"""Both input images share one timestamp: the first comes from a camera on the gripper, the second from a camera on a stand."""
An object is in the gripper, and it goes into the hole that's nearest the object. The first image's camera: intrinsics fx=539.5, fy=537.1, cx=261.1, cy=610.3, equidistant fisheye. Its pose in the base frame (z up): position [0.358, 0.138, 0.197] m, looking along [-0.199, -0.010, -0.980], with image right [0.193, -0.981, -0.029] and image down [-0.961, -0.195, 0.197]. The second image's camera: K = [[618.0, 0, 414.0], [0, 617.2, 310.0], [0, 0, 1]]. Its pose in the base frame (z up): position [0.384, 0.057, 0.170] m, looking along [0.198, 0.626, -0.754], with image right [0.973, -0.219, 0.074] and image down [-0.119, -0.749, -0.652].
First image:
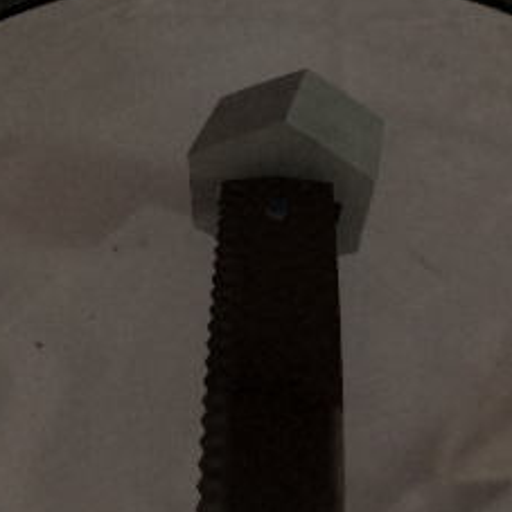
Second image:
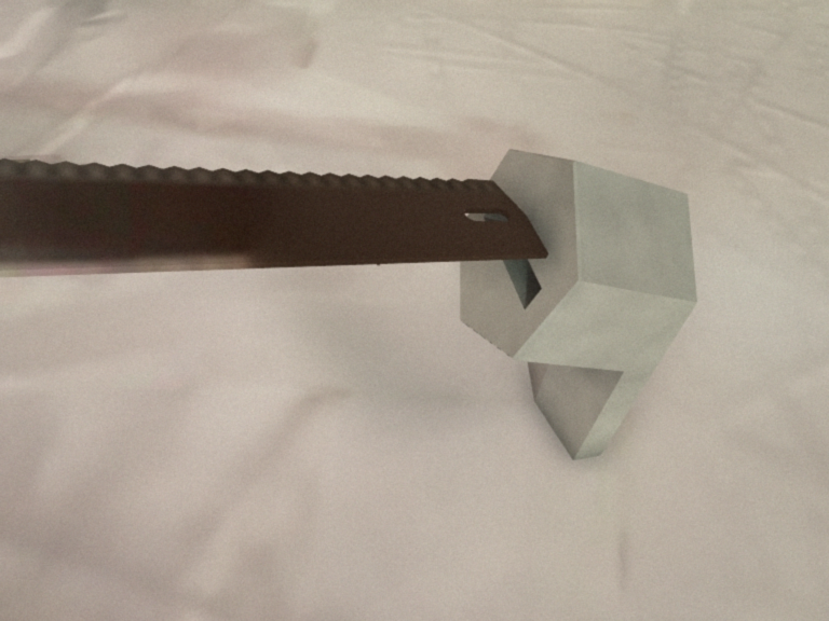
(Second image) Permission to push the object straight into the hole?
No. Tilt the object's rear end 9.8 degrees up in the image and 5.0 degrees away from the camera, pivoting on its leading end. Turn it 2.5 degrees clockwise, as seen from its rear end. Shift the object 8 mm down in the image and 5 mm away from the camera. Then guide it straight in.

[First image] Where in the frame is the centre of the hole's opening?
(277, 202)

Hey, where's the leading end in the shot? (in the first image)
(277, 177)

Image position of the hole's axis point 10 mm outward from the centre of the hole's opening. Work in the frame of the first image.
(270, 225)

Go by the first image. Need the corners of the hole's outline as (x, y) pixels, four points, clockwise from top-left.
(215, 184), (342, 203), (338, 223), (216, 205)

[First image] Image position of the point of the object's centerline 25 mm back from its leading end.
(276, 248)

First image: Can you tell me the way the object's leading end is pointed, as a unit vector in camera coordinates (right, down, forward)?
[0.03, -1.00, 0.07]

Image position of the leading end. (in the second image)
(525, 217)

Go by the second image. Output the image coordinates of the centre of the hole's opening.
(510, 249)

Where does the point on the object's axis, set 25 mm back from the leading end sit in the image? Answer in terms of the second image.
(429, 216)

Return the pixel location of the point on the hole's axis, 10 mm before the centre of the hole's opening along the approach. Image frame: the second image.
(474, 242)

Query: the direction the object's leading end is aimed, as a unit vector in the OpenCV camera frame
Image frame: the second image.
[0.87, -0.07, 0.49]

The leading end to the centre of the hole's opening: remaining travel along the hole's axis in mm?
2 mm

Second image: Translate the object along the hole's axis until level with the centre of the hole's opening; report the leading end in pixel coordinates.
(531, 218)

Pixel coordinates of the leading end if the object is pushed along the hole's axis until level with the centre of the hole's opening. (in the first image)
(278, 174)

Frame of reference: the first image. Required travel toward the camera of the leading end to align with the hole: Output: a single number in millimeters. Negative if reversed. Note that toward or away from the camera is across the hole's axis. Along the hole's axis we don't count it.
-9
